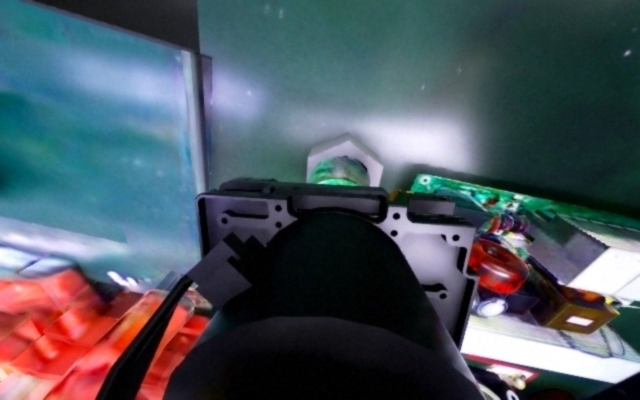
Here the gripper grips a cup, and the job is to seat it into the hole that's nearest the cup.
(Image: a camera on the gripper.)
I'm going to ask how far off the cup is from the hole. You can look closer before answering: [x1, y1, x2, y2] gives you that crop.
[280, 110, 400, 230]
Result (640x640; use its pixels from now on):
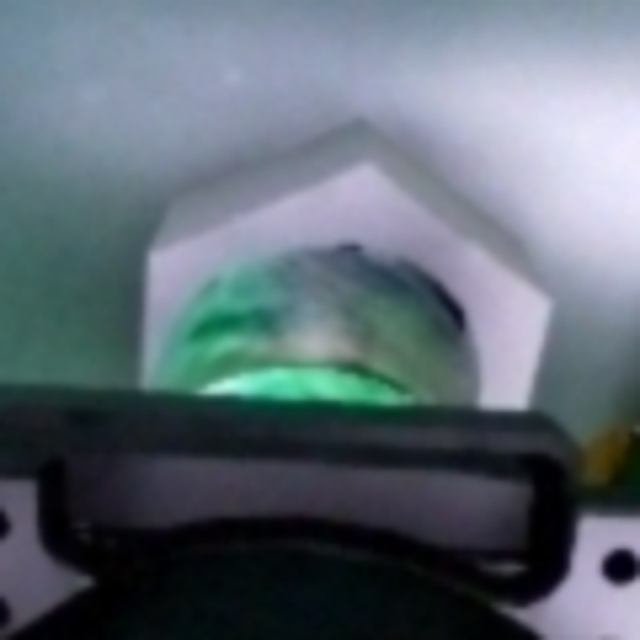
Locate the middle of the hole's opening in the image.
(332, 386)
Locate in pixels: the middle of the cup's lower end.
(312, 399)
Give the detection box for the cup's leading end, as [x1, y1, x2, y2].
[154, 244, 474, 533]
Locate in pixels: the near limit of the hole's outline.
(334, 243)
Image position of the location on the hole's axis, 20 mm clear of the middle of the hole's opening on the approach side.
(333, 429)
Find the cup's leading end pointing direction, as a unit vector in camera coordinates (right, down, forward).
[0.11, -0.48, 0.87]
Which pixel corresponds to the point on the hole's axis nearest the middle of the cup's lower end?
(333, 441)
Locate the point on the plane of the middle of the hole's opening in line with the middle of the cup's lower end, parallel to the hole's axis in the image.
(313, 347)
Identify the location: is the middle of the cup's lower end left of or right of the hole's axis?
Left
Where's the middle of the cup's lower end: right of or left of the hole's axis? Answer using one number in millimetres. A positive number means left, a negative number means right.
3.9
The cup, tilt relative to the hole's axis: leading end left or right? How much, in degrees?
1° right
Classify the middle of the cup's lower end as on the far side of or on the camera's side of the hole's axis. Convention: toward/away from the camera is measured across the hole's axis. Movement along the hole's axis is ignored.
Camera's side
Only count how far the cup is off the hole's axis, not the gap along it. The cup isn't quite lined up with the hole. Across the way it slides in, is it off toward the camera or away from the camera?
toward
